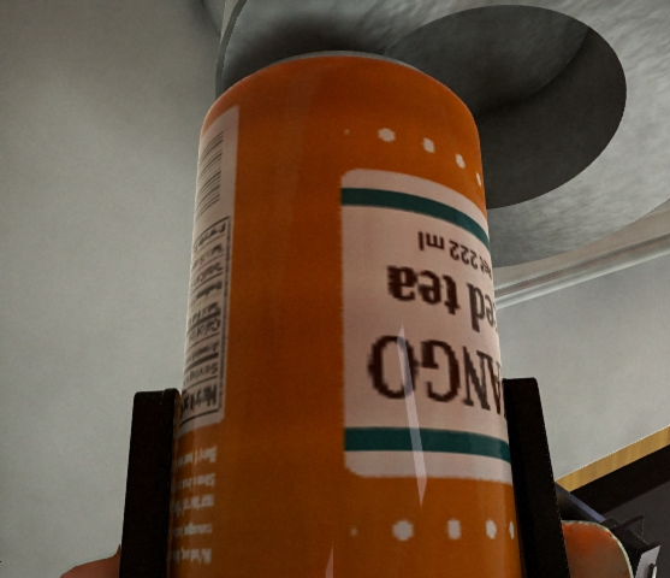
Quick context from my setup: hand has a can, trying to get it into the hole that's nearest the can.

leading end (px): [341, 125]
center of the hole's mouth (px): [486, 124]
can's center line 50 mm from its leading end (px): [343, 351]
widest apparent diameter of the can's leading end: 233 px
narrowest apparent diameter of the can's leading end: 135 px
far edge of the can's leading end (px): [356, 182]
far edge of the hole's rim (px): [483, 210]
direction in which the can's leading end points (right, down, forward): [-0.03, -0.93, 0.36]
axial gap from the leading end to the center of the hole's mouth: 5 mm
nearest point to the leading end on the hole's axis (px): [488, 139]
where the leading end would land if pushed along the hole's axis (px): [341, 110]
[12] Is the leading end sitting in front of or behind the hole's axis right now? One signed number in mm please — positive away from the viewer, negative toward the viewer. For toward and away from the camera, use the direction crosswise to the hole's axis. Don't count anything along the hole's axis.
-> -9
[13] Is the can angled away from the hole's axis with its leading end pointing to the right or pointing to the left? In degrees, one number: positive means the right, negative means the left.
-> +1
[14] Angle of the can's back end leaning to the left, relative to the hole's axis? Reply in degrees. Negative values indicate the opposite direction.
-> +1
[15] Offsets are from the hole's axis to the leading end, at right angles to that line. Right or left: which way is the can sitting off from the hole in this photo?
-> left
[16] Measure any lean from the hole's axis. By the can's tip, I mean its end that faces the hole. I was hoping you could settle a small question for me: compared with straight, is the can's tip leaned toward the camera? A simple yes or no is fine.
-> Yes
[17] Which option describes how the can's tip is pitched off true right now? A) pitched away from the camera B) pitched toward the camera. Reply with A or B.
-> B
